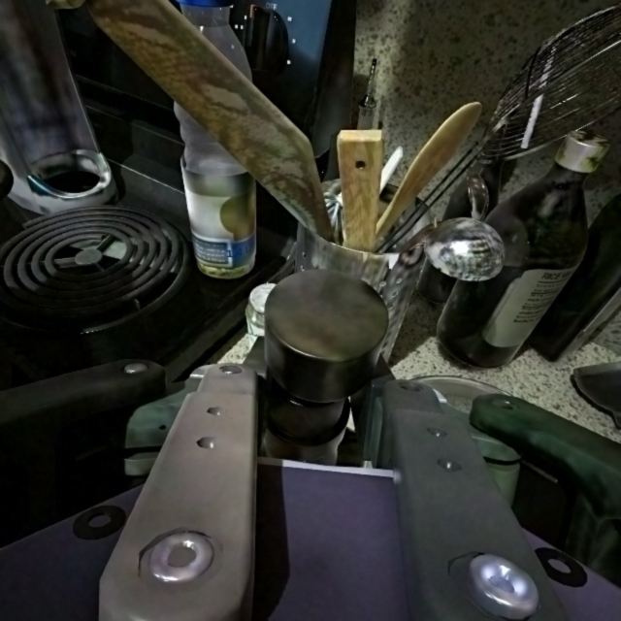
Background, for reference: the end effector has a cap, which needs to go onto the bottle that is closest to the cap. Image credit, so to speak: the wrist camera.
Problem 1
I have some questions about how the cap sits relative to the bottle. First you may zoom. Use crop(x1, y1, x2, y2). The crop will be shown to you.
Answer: crop(220, 290, 410, 480)
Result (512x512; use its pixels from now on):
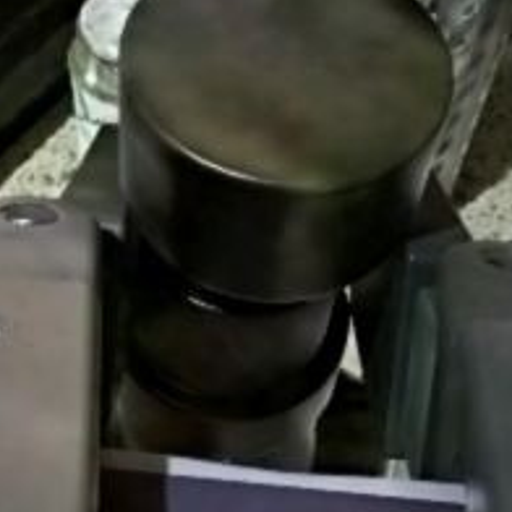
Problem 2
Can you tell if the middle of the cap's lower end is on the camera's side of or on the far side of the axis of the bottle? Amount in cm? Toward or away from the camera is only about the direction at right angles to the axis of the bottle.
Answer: 0.3 cm to the camera's side
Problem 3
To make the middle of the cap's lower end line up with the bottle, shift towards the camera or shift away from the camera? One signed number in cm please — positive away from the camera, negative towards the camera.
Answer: 0.3
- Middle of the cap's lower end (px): [267, 178]
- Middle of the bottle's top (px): [240, 217]
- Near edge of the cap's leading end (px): [250, 306]
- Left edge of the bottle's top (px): [130, 201]
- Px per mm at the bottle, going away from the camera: 7.3
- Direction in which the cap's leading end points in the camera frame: [-0.08, 0.68, 0.73]
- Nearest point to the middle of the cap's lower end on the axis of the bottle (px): [249, 154]
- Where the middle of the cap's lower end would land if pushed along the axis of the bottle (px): [257, 240]
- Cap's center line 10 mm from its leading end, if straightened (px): [278, 113]
